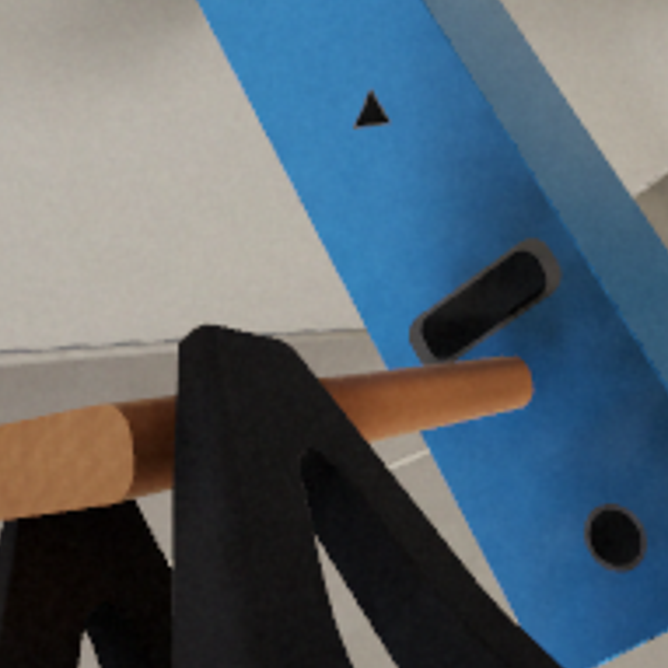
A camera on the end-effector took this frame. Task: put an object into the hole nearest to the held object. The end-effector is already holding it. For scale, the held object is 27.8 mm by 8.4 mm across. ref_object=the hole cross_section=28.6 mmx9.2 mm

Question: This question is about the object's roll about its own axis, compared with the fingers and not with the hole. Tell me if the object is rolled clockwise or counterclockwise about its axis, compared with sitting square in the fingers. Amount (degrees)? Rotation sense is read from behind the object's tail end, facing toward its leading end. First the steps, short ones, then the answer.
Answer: Across its leading end, its midline runs from (449, 366) to (458, 418)
Square in the fingers, that would run from (442, 369) to (465, 415)
So it's rolled about 19° clockwise
=> 19° clockwise
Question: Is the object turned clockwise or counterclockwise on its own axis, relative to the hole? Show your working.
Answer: Across its leading end, its midline runs from (449, 366) to (458, 418)
Matched to the hole, that would run from (441, 369) to (466, 415)
So it's rolled about 20° clockwise
=> clockwise
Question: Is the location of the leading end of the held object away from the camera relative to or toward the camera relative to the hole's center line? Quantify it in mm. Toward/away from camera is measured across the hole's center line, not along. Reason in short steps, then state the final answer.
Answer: Leading end at (454, 392), hole at (482, 305)
Gap along the axis ≈ 21.7 mm
Pushed straight in, it lands at (511, 380)
Its miss has a component of 17.2 px toward the camera
Scale that way ≈ 4.86 px/mm
Offset = 17.2 / 4.86 = 3.5 mm
=> 3.5 mm toward
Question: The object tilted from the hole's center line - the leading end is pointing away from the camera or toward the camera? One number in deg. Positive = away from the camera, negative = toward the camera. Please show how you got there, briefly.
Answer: If it were straight, the object would be seen about 29° from end-on
It's seen about 26° from end-on
Its tail end leans 29 - 26 = 3° toward the camera, so its leading end points away from the camera
=> +3
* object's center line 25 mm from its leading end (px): (379, 405)
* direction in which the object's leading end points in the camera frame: [0.50, 0.13, 0.85]
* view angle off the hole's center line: 27°
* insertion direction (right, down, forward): [0.55, 0.10, 0.83]
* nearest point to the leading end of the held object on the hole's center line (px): (423, 310)
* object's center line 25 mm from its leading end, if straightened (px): (371, 409)
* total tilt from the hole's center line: 4°
